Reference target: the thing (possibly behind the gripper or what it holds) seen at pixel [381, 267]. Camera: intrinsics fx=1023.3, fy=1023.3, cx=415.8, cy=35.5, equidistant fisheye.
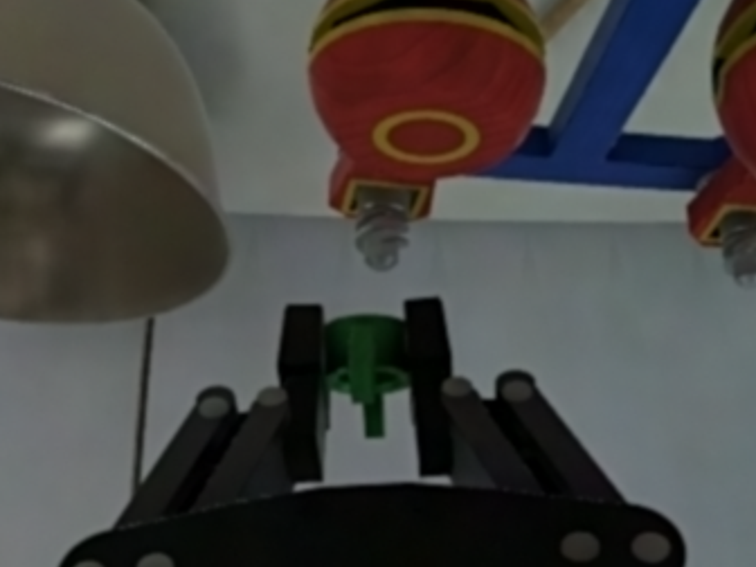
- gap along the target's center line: 13.1 mm
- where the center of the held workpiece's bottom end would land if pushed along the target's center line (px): (367, 267)
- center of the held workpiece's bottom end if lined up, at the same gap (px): (381, 329)
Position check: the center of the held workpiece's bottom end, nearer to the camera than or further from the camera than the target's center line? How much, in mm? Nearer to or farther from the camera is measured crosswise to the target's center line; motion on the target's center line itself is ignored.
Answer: 0.0 mm
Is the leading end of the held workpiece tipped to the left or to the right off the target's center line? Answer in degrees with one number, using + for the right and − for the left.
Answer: -1.8
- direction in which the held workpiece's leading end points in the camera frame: [-0.04, -0.80, 0.60]
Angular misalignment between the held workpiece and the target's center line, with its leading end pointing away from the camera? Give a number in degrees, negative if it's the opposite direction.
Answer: 0.7
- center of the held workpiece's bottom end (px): (366, 329)
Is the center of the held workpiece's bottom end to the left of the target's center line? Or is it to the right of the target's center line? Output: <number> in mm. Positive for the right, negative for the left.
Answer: -2.8
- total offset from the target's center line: 2.8 mm
